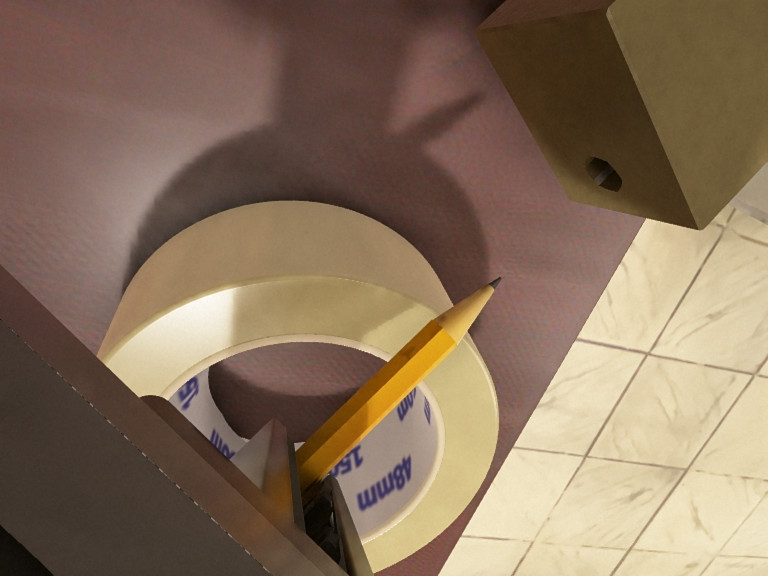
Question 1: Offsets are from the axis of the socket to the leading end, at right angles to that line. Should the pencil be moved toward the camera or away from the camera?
away from the camera
